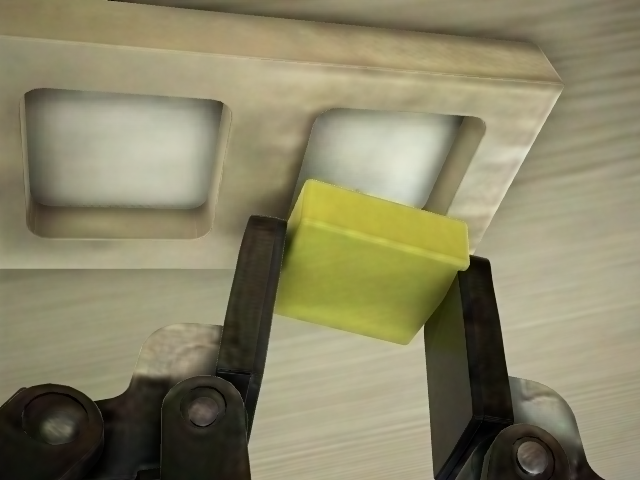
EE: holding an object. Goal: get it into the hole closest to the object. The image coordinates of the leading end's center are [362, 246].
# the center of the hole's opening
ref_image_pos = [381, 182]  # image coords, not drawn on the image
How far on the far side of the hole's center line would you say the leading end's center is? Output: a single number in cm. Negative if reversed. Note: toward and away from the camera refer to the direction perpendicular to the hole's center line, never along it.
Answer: 0.3
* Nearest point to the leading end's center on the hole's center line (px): [397, 225]
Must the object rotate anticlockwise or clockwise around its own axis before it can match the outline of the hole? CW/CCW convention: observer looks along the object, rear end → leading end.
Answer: Anticlockwise
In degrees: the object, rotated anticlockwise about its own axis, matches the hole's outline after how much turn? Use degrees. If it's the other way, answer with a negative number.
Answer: 4
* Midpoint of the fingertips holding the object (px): [360, 264]
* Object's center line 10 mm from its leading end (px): [360, 286]
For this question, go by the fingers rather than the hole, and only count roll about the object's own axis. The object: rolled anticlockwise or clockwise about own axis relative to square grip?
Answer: Clockwise
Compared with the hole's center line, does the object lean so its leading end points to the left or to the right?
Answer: Right
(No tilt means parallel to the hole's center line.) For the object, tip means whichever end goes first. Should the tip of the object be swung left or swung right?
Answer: It should be swung left.
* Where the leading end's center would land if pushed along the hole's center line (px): [348, 203]
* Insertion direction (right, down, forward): [-0.19, -0.73, 0.65]
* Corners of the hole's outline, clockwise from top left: [318, 105], [492, 118], [431, 243], [280, 241]
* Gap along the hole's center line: 1.2 cm
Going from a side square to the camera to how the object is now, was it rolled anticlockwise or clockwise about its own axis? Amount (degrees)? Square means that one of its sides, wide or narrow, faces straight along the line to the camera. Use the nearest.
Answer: Clockwise, 18 deg
